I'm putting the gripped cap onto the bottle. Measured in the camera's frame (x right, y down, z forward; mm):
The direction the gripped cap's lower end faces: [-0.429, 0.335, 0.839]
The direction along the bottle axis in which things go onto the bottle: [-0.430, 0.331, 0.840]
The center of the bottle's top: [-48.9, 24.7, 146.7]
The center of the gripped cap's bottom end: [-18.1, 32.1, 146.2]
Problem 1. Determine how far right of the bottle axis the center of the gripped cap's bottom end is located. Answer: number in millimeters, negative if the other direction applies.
28.7
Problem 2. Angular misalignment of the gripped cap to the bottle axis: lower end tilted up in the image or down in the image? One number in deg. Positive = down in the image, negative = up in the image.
0.2
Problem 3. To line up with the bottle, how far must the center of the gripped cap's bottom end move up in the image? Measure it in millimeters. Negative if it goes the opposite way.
7.2
